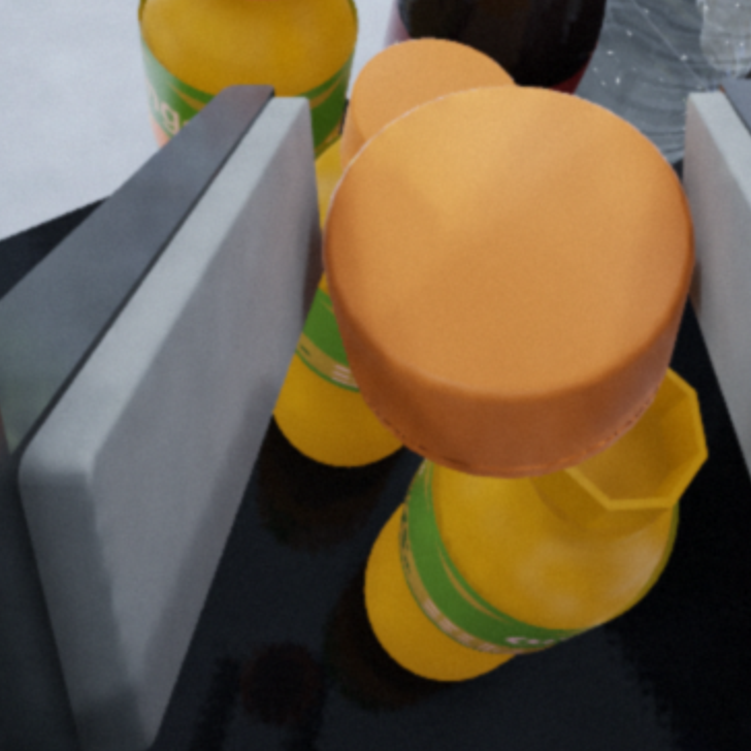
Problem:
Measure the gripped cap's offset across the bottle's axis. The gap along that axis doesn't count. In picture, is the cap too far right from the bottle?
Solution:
No
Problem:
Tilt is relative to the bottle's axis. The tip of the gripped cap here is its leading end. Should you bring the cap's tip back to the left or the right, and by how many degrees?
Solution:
The left, 14°
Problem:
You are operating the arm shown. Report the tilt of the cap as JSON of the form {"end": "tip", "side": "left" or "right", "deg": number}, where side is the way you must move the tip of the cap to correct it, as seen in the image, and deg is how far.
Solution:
{"end": "tip", "side": "left", "deg": 14}
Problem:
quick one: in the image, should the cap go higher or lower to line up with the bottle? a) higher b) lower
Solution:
a
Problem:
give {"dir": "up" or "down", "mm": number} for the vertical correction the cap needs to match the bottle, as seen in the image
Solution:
{"dir": "up", "mm": 8.1}
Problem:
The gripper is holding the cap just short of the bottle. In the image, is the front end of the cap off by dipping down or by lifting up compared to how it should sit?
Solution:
down
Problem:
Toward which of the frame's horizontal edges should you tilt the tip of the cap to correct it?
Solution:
Toward the top edge
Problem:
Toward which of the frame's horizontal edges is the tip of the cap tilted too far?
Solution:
Toward the bottom edge
